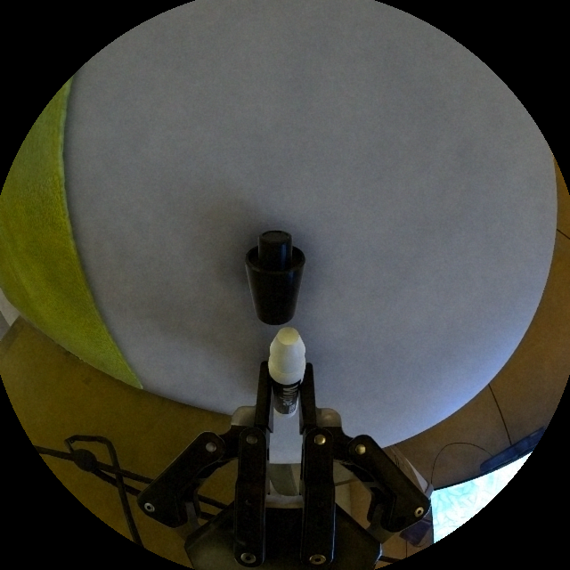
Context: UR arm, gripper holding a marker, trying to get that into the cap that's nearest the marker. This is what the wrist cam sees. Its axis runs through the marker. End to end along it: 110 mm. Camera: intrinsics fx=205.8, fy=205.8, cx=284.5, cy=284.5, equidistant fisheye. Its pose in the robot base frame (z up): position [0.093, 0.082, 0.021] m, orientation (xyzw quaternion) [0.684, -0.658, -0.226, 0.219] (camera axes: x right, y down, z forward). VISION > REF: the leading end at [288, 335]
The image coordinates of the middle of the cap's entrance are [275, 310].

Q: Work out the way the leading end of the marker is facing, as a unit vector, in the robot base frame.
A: [1.00, 0.02, 0.09]
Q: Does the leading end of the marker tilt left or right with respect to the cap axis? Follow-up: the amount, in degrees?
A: left, 1.1 degrees
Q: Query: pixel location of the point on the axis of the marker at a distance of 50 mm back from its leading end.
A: [286, 383]
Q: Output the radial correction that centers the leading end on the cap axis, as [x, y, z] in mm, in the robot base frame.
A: [0.1, 5.2, -8.0]
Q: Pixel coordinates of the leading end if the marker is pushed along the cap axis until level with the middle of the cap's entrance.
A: [288, 326]
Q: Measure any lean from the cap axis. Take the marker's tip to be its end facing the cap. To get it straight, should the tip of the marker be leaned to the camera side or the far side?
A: Lean it 4.2° to the far side.
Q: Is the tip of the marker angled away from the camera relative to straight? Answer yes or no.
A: no
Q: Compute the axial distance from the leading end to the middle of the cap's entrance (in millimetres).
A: 5.0 mm
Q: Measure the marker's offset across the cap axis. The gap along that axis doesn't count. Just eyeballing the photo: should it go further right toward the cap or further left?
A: It should go further left.
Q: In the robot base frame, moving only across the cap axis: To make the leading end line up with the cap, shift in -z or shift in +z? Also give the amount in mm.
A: -z, 8.0 mm
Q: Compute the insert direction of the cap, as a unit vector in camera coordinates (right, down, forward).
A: [0.03, -0.79, -0.61]
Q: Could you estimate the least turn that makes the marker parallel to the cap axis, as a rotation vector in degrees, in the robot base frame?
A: [0, 4, -1]
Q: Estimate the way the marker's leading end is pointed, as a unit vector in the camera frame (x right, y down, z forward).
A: [0.01, -0.75, -0.67]
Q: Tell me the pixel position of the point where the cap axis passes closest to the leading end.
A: [275, 319]
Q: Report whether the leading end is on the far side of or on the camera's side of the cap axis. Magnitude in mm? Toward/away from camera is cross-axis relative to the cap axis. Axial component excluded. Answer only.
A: camera's side, 8.1 mm
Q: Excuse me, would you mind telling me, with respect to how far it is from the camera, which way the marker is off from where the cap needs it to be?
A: Too near the camera
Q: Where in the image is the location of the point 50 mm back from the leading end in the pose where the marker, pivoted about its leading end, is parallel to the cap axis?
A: [284, 389]
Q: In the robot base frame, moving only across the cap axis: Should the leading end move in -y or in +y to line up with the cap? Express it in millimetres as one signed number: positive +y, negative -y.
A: 5.2
